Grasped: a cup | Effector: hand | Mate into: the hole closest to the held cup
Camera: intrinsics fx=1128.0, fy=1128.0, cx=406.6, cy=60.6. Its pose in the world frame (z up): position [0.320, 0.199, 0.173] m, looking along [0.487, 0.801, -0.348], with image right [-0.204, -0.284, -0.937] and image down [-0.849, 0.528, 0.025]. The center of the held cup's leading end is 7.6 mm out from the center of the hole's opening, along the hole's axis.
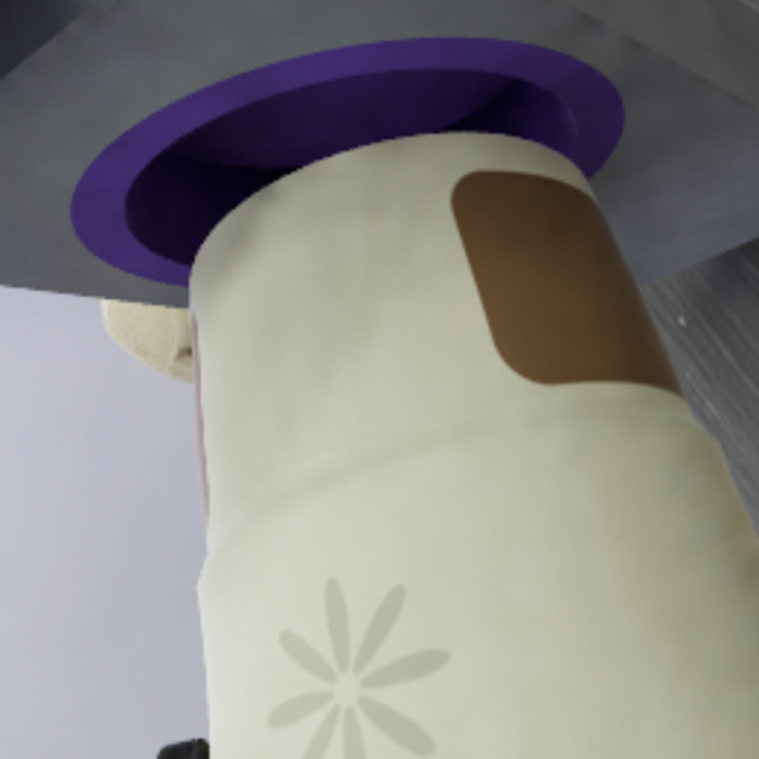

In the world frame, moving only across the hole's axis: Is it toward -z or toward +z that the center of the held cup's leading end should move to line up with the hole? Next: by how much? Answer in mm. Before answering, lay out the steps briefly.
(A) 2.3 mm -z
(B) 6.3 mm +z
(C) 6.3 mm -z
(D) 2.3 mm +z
Move to the right ≈ -4.2 mm, along [0.00, -0.34, -0.94]
Move away from the viewer ≈ -6.8 mm, along [0.00, 0.94, -0.34]
z: -4.2 × -0.94 + -6.8 × -0.34 = 6.3 mm
Answer: B
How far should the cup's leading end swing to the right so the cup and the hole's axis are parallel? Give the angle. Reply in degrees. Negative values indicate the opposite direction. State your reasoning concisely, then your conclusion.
Leading end at (395, 240)
50 mm back along its center line: (473, 568)
If it were straight, that would be at (467, 578)
The difference has a component of 6.9 px to the right
At about 7.42 px/mm, that's 6.9 / 7.42 = 0.9 mm
Its rear end leans asin(0.9 / 50) = 1° that way, so its leading end points to the left
Answer: 1
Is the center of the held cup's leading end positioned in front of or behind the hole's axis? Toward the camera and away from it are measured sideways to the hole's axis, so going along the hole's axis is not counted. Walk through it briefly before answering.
Leading end at (395, 240), hole at (356, 186)
Gap along the axis ≈ 7.6 mm
Pushed straight in, it lands at (386, 197)
Its miss has a component of 16.7 px away from the viewer
Scale that way ≈ 2.47 px/mm
Offset = 16.7 / 2.47 = 6.8 mm
Answer: behind
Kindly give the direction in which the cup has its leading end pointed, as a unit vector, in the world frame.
[0.99, 0.13, -0.03]
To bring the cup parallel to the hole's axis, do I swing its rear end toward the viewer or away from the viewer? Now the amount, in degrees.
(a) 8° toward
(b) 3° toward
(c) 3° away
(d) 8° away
d
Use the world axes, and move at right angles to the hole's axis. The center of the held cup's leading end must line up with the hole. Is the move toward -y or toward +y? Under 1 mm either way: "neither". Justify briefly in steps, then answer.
Move to the right ≈ -4.2 mm, along [0.00, -0.34, -0.94]
Move away from the viewer ≈ -6.8 mm, along [0.00, 0.94, -0.34]
y: -4.2 × -0.34 + -6.8 × 0.94 = -5.0 mm
Answer: -y
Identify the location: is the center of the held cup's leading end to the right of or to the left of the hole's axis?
right
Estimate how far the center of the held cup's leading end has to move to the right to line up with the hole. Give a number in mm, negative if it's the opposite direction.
-4.2
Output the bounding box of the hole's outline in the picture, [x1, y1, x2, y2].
[124, 68, 576, 274]
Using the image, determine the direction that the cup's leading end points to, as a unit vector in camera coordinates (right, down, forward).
[-0.21, -0.77, 0.60]
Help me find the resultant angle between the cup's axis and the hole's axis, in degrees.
8
